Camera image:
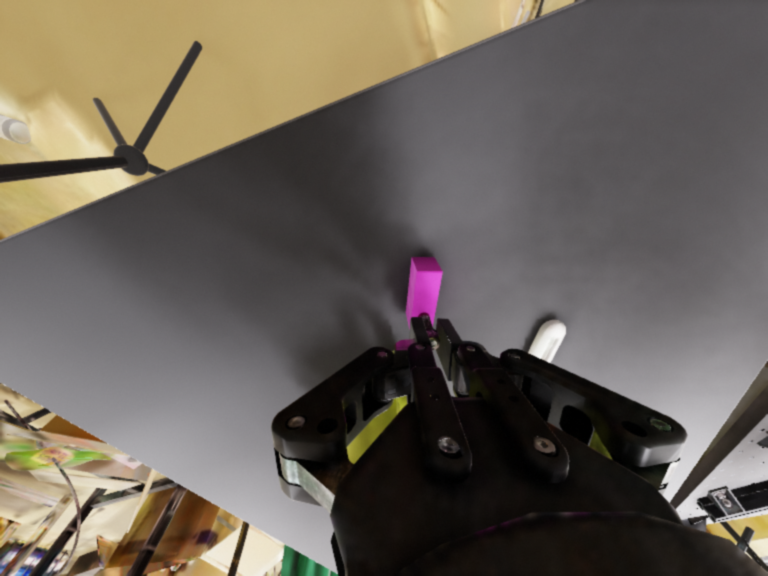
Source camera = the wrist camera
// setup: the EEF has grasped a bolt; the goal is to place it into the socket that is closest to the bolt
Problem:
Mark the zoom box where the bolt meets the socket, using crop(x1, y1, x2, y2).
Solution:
crop(370, 270, 470, 370)
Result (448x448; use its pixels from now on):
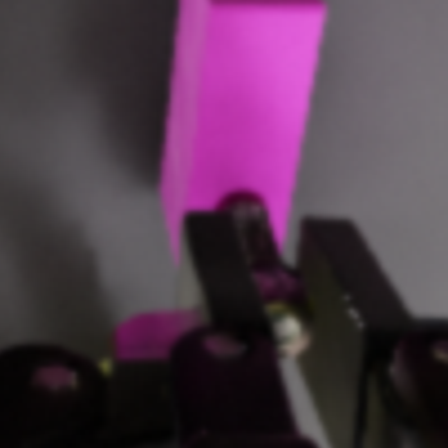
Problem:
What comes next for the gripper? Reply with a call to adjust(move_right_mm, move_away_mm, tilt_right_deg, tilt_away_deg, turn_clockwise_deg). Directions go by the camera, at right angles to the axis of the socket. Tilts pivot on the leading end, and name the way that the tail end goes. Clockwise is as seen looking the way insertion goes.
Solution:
adjust(-0.1, -0.1, 2, -1, 0)
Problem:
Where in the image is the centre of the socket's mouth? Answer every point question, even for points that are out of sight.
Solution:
[240, 211]
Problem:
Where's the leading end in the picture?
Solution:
[243, 220]
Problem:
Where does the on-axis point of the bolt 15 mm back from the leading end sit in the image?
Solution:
[261, 286]
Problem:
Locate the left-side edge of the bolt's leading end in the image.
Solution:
[219, 227]
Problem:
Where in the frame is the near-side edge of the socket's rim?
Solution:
[234, 191]
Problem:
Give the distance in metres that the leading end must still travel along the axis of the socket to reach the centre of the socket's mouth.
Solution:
0.0022 m
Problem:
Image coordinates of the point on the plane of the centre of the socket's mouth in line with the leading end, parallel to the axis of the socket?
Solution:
[241, 212]
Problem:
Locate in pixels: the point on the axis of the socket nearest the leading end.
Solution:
[243, 220]
